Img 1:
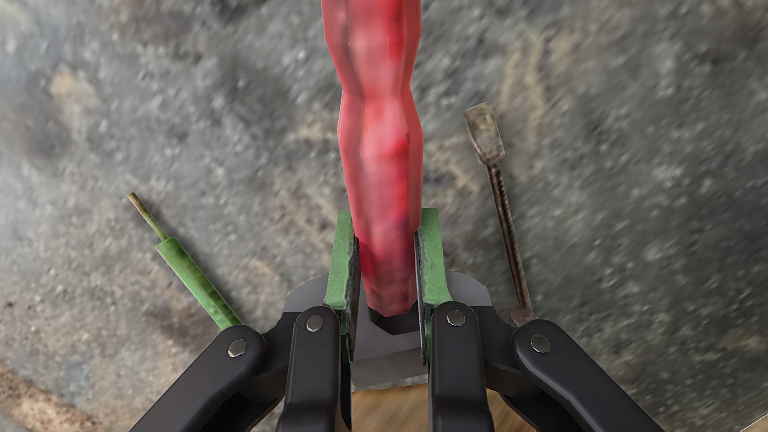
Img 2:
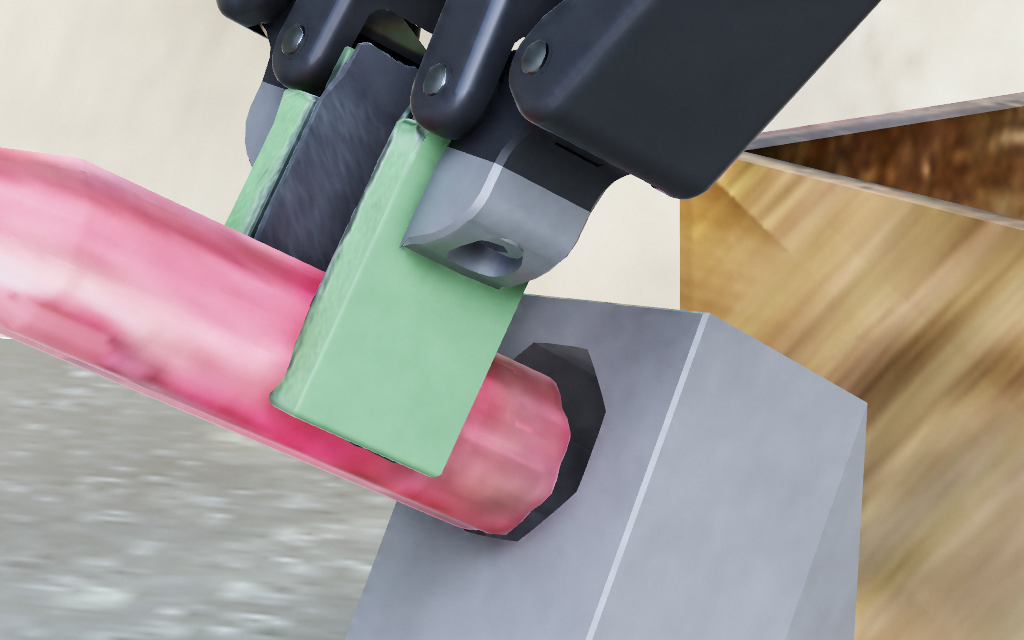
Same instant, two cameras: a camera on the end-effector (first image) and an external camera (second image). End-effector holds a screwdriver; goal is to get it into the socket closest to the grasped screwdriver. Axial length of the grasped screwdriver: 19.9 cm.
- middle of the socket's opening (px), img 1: [399, 302]
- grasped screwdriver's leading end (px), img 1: [391, 294]
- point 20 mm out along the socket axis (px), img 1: [397, 277]
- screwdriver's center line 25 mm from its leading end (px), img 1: [388, 259]
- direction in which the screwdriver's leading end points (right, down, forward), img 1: [0.07, 0.72, 0.69]
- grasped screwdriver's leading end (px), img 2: [519, 459]
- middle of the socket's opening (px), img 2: [525, 440]
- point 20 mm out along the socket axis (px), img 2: [419, 386]
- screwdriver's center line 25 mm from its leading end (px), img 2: [380, 397]
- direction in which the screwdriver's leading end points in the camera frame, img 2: [0.73, 0.35, 0.59]
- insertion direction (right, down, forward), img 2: [0.71, 0.38, 0.59]
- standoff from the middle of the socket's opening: 0.20 cm
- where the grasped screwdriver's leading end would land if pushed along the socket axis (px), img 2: [529, 464]
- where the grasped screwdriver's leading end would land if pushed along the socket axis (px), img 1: [392, 297]
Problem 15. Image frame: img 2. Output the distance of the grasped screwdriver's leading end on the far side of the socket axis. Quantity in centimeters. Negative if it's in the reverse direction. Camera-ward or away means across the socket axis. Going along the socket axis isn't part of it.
-0.32
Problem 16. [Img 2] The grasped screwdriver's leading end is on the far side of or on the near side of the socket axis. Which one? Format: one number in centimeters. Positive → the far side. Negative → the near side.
-0.32
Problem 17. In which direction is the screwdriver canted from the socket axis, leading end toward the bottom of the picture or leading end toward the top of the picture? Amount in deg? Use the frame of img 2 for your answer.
2° up
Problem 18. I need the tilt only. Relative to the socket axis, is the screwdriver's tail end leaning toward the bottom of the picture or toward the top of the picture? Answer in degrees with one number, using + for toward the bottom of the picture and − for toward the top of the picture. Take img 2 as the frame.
2
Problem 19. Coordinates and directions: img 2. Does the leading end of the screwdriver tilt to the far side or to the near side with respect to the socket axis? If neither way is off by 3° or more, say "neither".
neither
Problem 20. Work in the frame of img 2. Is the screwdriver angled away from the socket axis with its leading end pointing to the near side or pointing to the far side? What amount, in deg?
1° to the near side
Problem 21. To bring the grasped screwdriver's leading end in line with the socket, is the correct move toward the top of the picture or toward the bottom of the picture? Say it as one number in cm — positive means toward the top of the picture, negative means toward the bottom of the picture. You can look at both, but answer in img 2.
0.27
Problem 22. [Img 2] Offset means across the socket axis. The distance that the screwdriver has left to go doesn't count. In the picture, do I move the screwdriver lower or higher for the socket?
Move it higher in the picture.
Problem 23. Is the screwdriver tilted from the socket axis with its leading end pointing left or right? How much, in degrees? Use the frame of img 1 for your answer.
1° left
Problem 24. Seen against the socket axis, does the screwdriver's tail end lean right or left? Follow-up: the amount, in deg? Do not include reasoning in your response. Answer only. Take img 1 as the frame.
1° right
